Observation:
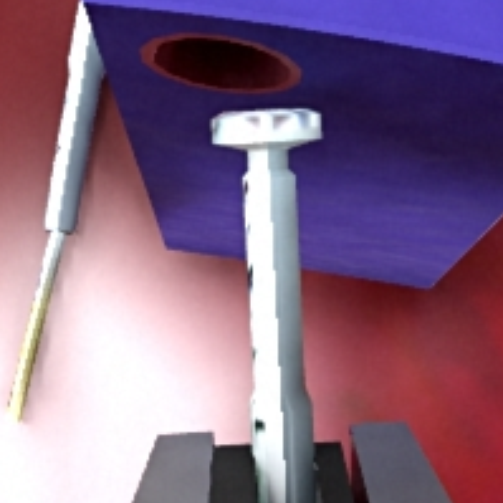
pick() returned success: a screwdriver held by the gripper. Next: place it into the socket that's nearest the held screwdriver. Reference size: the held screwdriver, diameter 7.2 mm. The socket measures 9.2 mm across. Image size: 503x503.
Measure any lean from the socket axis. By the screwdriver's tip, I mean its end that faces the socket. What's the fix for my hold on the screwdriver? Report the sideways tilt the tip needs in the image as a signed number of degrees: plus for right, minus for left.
12.2°

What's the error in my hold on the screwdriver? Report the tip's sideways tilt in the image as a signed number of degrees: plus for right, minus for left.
-12.2°

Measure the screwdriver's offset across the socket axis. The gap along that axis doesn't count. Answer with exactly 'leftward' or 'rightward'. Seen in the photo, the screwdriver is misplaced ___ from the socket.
rightward

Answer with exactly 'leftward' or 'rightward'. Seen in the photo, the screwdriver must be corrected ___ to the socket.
leftward

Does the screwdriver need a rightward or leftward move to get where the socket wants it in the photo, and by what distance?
Leftward, 3.4 mm

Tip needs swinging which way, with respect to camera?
Away from the camera.
